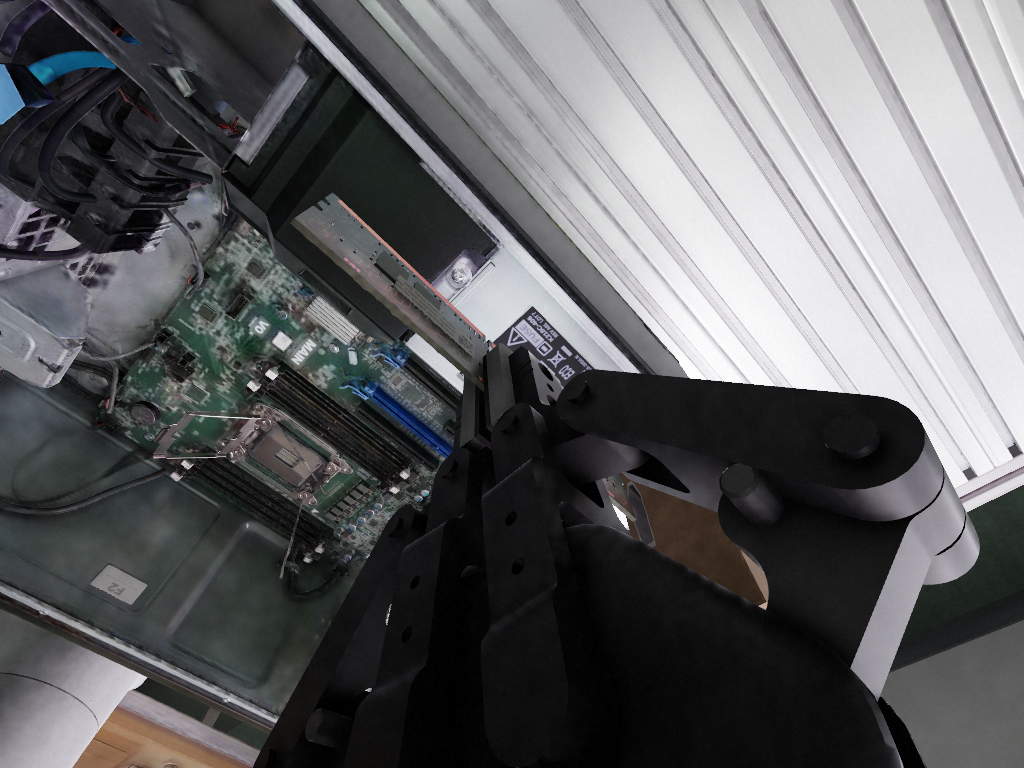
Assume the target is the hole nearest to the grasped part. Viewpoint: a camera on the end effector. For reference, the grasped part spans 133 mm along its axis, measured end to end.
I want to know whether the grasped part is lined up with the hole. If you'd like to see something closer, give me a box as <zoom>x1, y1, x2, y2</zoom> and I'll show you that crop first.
<zoom>400, 270, 760, 630</zoom>
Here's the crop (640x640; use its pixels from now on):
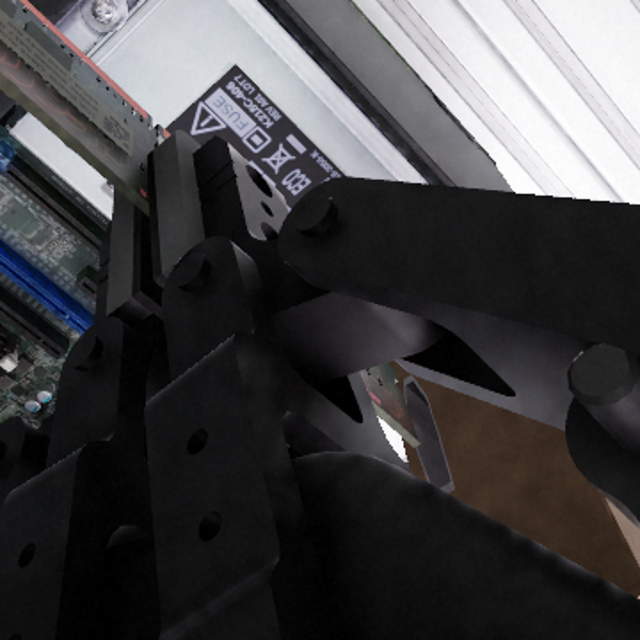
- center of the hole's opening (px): (424, 430)
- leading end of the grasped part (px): (397, 387)
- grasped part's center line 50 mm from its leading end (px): (238, 242)

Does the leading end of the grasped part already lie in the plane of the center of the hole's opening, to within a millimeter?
no
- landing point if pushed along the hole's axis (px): (459, 444)

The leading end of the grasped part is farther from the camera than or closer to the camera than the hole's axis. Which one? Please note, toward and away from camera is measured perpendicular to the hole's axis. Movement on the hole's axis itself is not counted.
closer

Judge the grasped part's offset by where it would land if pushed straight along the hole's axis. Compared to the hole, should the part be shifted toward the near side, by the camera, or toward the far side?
Toward the far side, 10.9 mm.

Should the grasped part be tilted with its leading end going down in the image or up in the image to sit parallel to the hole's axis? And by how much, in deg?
0 degrees

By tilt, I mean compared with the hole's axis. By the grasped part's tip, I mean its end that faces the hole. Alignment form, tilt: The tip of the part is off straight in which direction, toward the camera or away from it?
The tip is off straight by 6° away from the camera.
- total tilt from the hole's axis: 6 degrees
